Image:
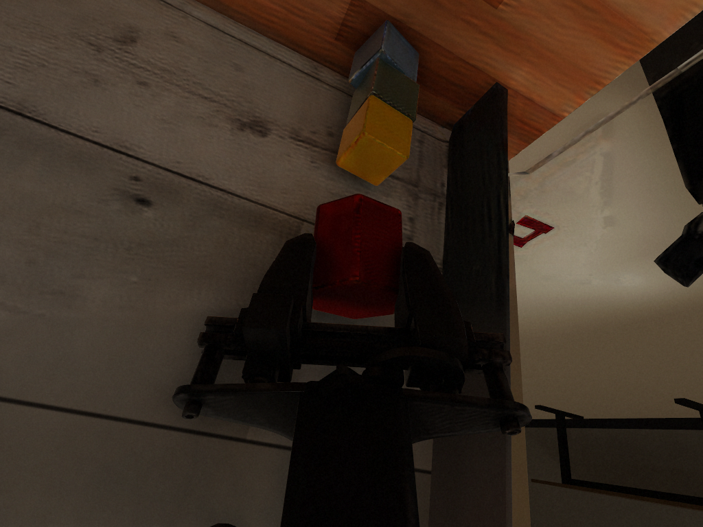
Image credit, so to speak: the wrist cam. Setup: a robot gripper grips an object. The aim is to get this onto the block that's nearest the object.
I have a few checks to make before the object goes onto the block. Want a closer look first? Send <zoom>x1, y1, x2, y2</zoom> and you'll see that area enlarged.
<zoom>240, 60, 530, 350</zoom>
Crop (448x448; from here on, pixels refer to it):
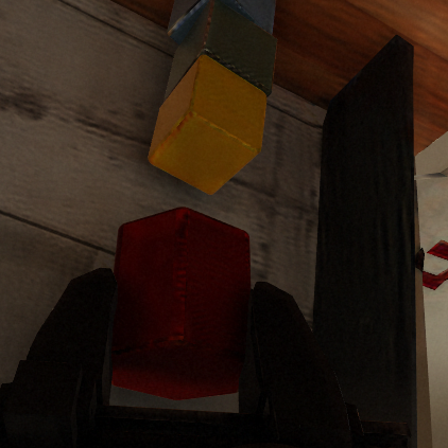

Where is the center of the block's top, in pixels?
(201, 158)

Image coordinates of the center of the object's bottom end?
(182, 249)

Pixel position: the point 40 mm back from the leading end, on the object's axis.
(177, 372)

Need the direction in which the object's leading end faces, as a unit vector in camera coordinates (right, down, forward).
[0.04, -0.88, 0.47]

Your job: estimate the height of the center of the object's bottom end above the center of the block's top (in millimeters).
41.7 mm

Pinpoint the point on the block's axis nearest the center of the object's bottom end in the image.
(183, 259)

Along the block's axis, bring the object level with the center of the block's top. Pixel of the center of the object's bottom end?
(200, 147)

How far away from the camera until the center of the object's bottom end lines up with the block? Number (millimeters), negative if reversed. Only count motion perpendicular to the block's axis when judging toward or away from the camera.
5.0

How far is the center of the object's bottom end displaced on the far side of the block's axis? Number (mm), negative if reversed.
-5.0

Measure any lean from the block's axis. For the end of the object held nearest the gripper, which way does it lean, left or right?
right

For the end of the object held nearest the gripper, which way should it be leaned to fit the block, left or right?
left

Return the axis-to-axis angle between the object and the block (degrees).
7 deg
